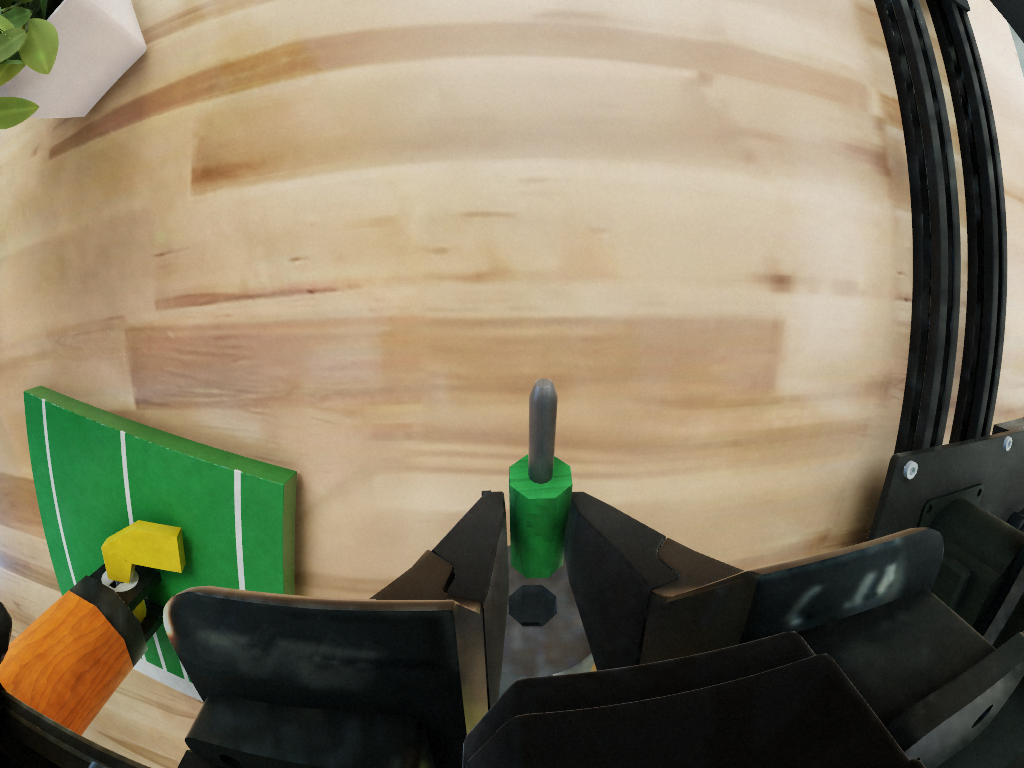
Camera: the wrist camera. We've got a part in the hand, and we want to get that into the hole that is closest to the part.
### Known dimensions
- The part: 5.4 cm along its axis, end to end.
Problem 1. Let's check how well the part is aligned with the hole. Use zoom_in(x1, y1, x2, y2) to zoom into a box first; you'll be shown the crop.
zoom_in(410, 430, 690, 710)
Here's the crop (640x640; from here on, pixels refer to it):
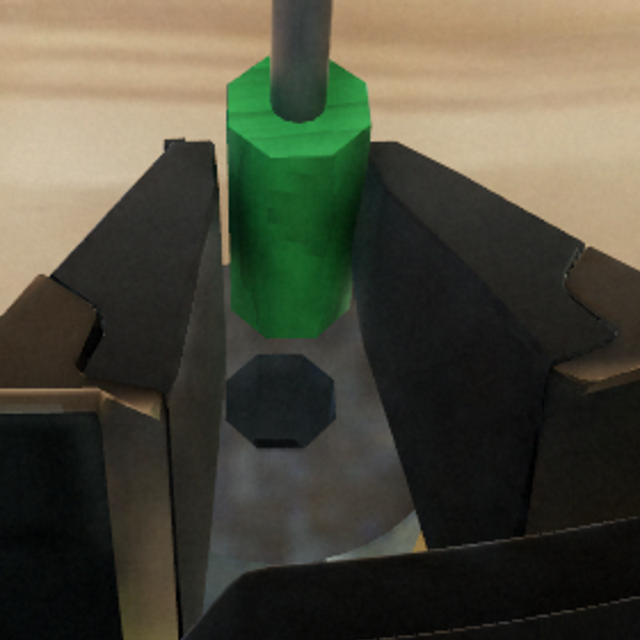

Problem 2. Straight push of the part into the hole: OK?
Yes. It's lined up and straight, so guide it straight in.
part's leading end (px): (289, 290)
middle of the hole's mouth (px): (280, 400)
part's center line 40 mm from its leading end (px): (301, 26)
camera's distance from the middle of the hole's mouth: 14.7 cm
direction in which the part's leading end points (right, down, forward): [0.01, 0.82, 0.57]
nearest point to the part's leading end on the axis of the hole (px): (286, 288)
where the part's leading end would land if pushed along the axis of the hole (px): (282, 401)
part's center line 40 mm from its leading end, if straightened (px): (303, 37)
